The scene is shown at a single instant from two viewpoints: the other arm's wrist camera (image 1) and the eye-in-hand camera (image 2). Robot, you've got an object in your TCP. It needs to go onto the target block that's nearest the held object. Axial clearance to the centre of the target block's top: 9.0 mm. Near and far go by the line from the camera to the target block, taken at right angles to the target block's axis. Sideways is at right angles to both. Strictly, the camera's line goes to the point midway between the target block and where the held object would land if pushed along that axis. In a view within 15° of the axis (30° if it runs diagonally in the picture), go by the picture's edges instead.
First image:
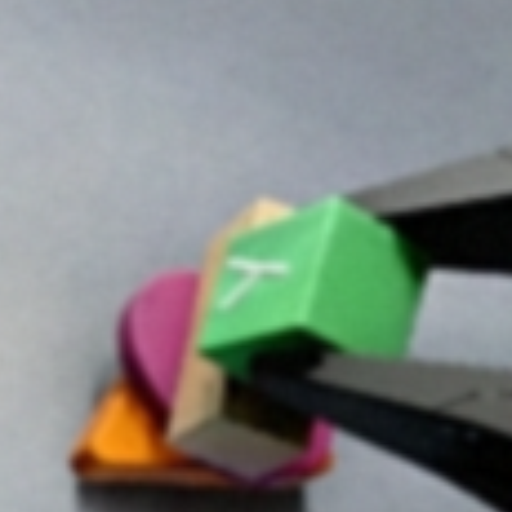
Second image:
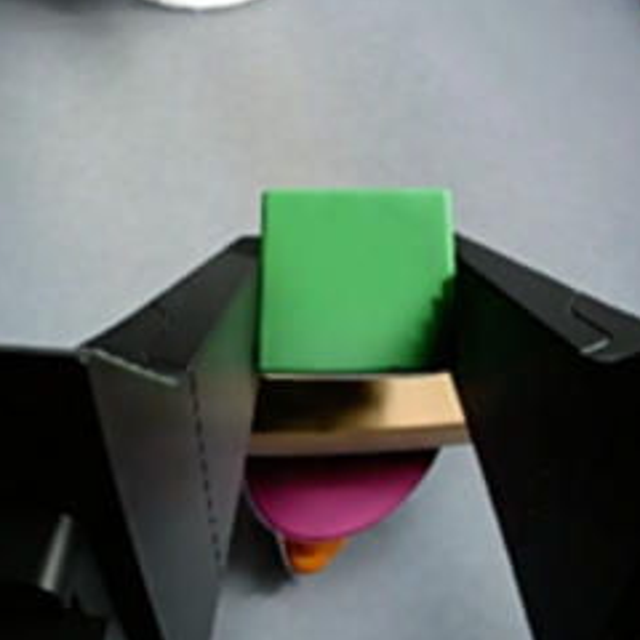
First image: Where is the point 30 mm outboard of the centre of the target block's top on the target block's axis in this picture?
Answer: [380, 259]
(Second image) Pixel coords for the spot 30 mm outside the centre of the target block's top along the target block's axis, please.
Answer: [422, 308]
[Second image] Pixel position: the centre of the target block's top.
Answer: [384, 374]
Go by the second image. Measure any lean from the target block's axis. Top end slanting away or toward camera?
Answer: toward
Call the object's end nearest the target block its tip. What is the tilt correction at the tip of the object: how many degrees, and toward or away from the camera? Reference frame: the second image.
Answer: 17.7° toward the camera
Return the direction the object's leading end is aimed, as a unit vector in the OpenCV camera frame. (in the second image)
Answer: [0.02, 0.36, 0.93]
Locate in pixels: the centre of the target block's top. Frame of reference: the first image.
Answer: [286, 321]
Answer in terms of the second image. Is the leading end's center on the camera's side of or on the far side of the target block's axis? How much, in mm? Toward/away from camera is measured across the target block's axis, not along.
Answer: 6.4 mm to the far side
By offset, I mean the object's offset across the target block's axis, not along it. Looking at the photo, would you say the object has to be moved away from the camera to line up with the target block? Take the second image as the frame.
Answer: No
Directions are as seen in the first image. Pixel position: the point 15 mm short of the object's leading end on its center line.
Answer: [319, 304]
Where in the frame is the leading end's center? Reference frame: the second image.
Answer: [346, 304]
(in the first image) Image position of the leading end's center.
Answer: [258, 322]
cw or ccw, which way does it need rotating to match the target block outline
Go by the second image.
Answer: ccw
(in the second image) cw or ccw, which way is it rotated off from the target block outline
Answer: cw
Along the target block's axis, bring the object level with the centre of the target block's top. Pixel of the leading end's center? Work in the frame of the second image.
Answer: [340, 323]
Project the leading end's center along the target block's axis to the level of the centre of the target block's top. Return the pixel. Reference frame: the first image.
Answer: [233, 338]
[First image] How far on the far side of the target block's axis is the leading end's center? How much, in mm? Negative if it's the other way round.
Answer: -13.2
